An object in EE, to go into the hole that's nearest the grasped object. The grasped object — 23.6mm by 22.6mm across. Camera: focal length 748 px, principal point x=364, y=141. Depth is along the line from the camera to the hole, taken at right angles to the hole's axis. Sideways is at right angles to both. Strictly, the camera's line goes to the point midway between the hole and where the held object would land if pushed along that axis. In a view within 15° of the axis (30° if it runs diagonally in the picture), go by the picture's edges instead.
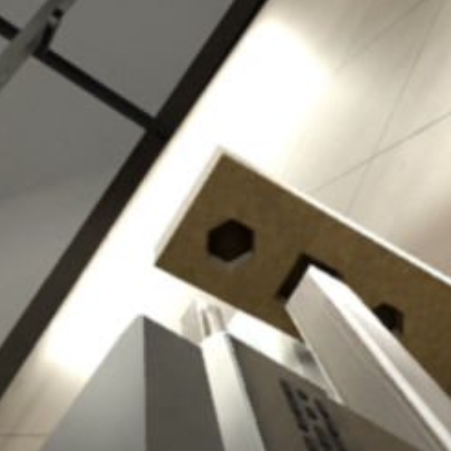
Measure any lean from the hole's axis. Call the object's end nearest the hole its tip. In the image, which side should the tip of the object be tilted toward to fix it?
Right
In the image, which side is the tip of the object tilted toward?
Left
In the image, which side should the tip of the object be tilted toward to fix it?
Right
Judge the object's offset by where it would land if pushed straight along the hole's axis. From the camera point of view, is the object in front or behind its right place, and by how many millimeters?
In front, 5.8 mm
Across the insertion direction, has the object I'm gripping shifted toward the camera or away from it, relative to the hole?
It has shifted toward the camera.
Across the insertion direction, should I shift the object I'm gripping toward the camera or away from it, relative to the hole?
I should shift it away from the camera.
